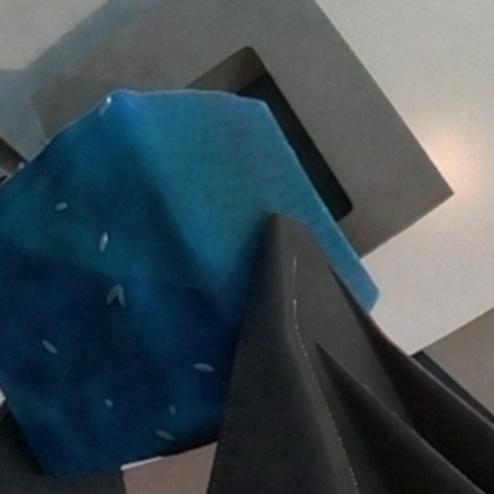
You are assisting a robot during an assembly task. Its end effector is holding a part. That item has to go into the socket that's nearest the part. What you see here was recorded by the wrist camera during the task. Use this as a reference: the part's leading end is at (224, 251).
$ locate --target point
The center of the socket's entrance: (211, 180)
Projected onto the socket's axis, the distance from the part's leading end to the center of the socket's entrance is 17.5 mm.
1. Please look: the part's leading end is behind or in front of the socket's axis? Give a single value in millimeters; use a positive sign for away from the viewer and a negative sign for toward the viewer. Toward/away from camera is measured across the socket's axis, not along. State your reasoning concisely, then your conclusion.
Leading end at (224, 251), socket at (211, 180)
Gap along the axis ≈ 17.5 mm
Pushed straight in, it lands at (244, 250)
Its miss has a component of 41.8 px toward the viewer
Scale that way ≈ 3.32 px/mm
Offset = 41.8 / 3.32 = 12.6 mm
Final answer: -12.6
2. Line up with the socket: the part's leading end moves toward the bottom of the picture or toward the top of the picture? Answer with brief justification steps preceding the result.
Leading end at (224, 251), socket at (211, 180)
Gap along the axis ≈ 17.5 mm
Pushed straight in, it lands at (244, 250)
Its miss has a component of 65.2 px toward the bottom of the picture
Scale that way ≈ 3.43 px/mm
Offset = 65.2 / 3.43 = 19.0 mm
Final answer: Up
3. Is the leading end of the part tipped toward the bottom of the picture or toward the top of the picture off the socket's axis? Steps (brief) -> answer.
Leading end at (224, 251)
50 mm back along its center line: (101, 303)
If it were straight, that would be at (135, 255)
The difference has a component of 56.4 px toward the bottom of the picture
At about 5.4 px/mm, that's 56.4 / 5.4 = 10.4 mm
Its tail end leans asin(10.4 / 50) = 12° that way, so its leading end points toward the top of the picture
Final answer: Up
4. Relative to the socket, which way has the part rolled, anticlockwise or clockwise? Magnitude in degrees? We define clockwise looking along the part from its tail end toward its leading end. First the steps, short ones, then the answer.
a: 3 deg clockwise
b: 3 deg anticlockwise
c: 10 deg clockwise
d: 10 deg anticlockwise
Across its leading end, its midline runs from (171, 155) to (281, 348)
Matched to the socket, that would run from (168, 157) to (285, 346)
So it's rolled about 3° clockwise
Final answer: a
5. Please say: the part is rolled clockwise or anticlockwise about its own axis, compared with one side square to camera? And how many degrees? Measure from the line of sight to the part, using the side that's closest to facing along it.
Anticlockwise, 5 deg
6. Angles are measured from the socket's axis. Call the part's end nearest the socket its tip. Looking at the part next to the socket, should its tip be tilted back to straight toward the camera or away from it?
Its tip should be tilted back away from the camera.
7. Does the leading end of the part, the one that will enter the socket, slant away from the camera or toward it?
toward
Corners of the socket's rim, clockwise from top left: (88, 152), (249, 42), (358, 207), (172, 319)
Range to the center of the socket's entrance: 17.0 cm
